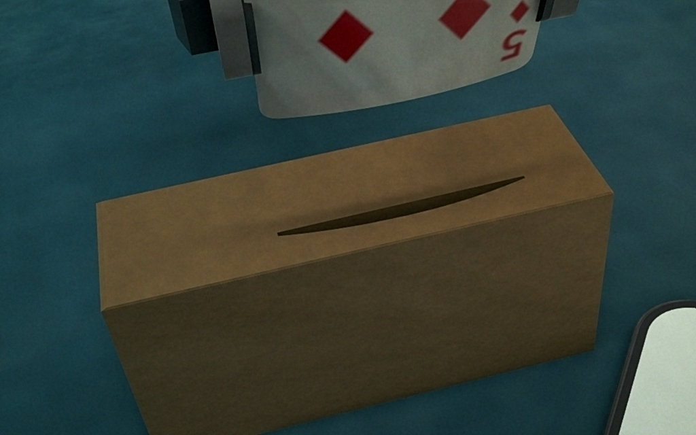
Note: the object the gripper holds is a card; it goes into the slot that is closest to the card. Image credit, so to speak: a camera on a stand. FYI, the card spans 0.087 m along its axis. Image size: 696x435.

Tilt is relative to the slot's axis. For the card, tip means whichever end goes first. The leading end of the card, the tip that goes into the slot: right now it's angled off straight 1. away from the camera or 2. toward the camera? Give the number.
1
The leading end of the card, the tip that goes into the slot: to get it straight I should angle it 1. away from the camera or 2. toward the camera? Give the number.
2
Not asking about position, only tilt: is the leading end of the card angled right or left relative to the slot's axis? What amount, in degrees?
5 deg left
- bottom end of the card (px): (399, 96)
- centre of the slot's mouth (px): (405, 209)
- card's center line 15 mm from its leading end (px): (403, 45)
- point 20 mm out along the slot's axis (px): (400, 136)
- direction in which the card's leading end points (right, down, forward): [0.01, 0.51, 0.86]
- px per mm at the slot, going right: 4.6
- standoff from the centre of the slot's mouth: 29.5 mm
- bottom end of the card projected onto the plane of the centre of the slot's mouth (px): (406, 208)
